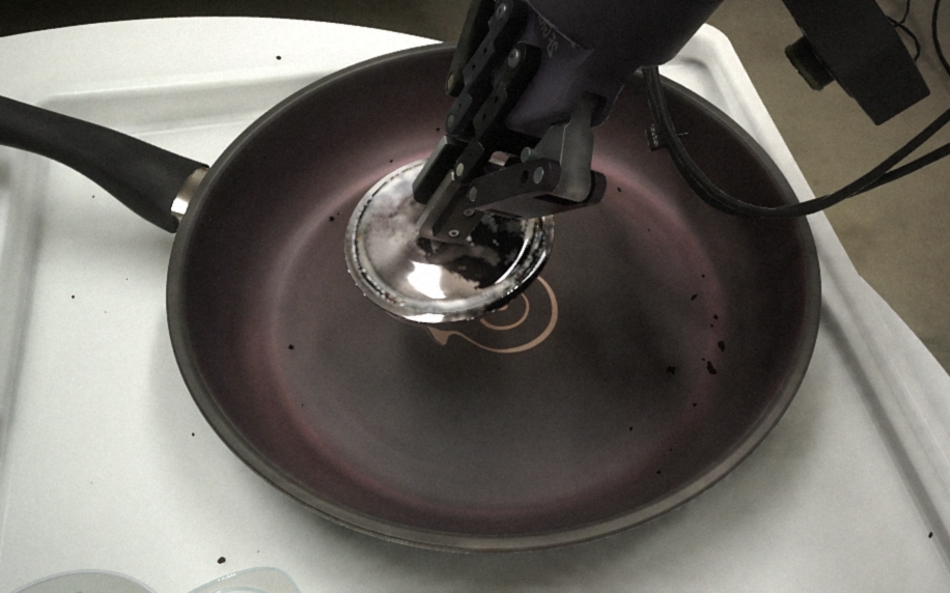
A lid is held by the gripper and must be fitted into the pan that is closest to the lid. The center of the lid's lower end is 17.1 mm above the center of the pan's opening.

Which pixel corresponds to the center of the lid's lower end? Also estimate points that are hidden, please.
(449, 234)
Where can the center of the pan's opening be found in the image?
(497, 237)
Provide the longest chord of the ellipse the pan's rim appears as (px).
629 px
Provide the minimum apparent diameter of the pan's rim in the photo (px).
489 px
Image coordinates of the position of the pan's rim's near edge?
(514, 535)
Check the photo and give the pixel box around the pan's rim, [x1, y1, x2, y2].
[179, 44, 808, 535]
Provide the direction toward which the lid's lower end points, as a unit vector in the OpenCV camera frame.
[0.06, 0.58, 0.81]
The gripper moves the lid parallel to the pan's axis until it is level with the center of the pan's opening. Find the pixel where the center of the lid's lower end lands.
(450, 257)
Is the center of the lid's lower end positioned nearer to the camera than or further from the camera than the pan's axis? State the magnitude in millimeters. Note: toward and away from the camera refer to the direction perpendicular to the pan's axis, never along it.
Nearer, 11.3 mm
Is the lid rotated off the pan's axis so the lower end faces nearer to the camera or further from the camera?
Further
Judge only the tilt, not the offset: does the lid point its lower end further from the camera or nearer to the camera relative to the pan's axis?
Further
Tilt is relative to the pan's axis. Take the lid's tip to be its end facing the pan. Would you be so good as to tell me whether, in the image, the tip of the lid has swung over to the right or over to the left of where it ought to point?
It has swung 5° over to the right.
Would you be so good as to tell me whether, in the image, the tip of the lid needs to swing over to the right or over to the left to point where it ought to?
It needs to swing 5° over to the left.
